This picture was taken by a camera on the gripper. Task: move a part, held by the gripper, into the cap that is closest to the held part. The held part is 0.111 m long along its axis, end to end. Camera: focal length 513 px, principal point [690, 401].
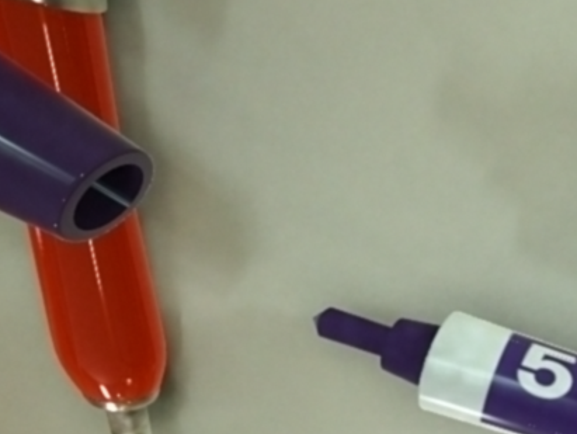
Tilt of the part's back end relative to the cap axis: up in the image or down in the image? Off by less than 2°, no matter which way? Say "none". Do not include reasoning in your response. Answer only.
Up

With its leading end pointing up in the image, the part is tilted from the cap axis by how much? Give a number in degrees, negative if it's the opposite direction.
-13

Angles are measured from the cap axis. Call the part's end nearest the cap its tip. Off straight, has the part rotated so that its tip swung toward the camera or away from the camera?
Away from the camera

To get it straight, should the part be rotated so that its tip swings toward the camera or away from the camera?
Toward the camera

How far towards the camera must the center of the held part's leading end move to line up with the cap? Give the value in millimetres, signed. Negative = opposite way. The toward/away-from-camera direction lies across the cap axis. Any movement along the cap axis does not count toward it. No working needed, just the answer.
-3.6
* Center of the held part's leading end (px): [312, 317]
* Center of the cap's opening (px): [110, 197]
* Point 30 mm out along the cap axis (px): [337, 326]
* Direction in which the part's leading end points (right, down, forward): [-0.92, -0.32, -0.24]
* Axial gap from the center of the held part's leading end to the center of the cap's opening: 27.0 mm
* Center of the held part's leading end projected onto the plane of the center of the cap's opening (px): [93, 194]
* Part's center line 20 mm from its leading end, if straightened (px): [434, 386]
